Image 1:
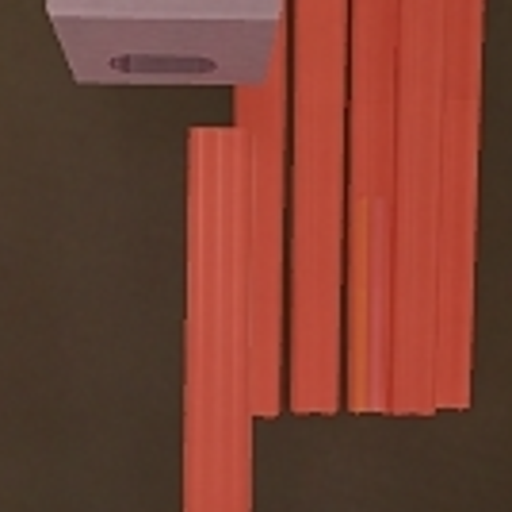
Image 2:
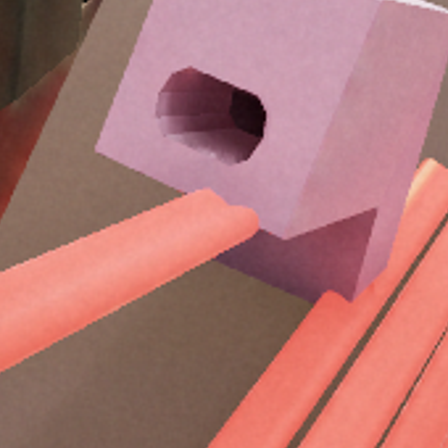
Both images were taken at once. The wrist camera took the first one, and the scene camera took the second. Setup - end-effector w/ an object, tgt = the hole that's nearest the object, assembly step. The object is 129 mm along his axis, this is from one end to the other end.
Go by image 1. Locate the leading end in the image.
[221, 129]
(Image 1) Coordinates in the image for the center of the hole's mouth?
[162, 65]
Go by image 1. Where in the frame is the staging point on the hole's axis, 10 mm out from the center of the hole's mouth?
[160, 165]
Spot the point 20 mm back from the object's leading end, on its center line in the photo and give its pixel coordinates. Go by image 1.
[219, 327]
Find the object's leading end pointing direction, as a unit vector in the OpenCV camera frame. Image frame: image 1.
[0.01, -0.99, 0.13]
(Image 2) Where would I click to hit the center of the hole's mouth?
[209, 115]
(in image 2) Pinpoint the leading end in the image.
[225, 212]
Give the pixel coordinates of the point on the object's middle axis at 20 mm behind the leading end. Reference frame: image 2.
[143, 251]
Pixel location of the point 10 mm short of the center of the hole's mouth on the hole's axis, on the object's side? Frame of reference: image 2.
[175, 118]
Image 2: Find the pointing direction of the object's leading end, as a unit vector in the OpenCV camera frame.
[0.47, -0.08, 0.88]
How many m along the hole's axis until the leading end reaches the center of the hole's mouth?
0.005 m
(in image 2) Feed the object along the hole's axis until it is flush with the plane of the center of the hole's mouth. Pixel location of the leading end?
[240, 208]
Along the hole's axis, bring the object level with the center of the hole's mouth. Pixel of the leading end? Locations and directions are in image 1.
[222, 82]
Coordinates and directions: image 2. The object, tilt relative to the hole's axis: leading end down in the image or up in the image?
up
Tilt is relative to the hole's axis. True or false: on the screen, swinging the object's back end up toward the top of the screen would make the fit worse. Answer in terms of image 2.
False
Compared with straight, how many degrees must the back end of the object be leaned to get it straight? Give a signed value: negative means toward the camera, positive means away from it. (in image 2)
-2.5°
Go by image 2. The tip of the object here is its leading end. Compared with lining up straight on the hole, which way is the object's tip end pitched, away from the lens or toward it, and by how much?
Toward the lens, 2.5°
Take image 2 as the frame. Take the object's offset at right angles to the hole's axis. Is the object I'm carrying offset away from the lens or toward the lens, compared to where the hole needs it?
It's offset toward the lens.
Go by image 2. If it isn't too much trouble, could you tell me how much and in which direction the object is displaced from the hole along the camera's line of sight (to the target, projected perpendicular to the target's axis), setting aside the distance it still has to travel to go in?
1 mm toward the camera
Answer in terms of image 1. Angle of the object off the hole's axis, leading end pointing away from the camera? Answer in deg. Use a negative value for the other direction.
-4.7
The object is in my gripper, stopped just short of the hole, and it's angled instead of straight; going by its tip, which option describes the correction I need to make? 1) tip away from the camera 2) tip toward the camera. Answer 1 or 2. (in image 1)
1
